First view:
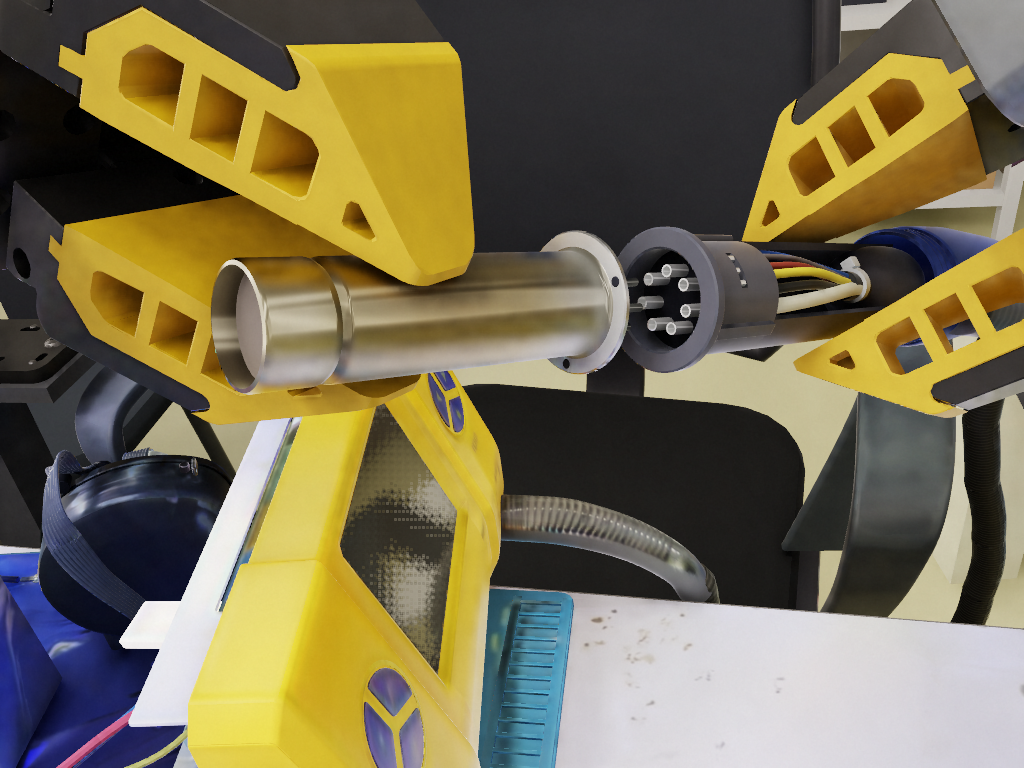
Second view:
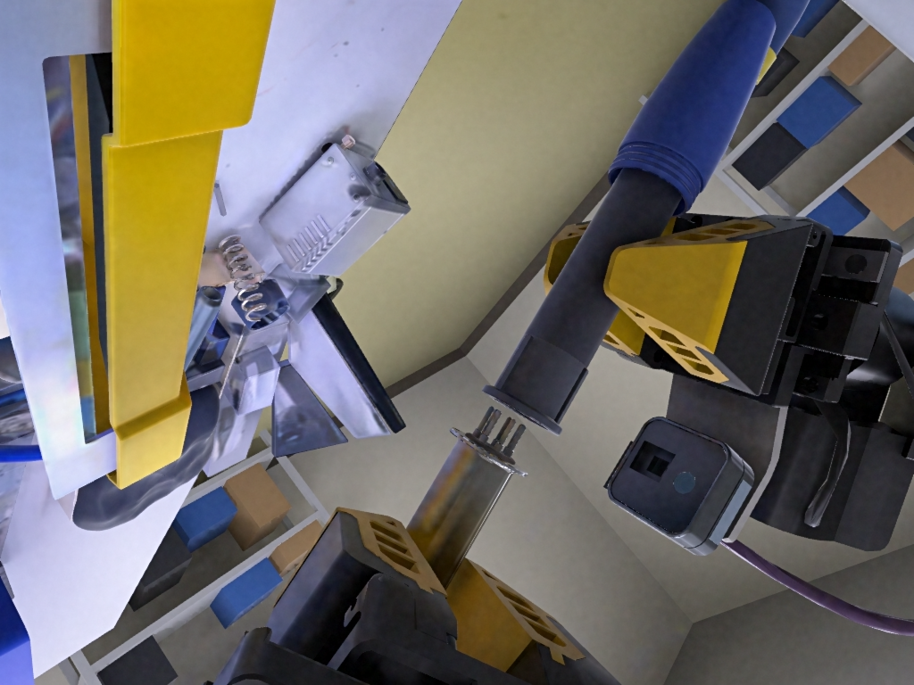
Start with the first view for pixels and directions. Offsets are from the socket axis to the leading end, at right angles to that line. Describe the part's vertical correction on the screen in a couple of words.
Move it down

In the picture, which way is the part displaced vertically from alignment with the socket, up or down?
Up

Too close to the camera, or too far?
Too far.

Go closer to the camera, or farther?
Closer.

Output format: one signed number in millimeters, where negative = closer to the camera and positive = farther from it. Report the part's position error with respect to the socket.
8
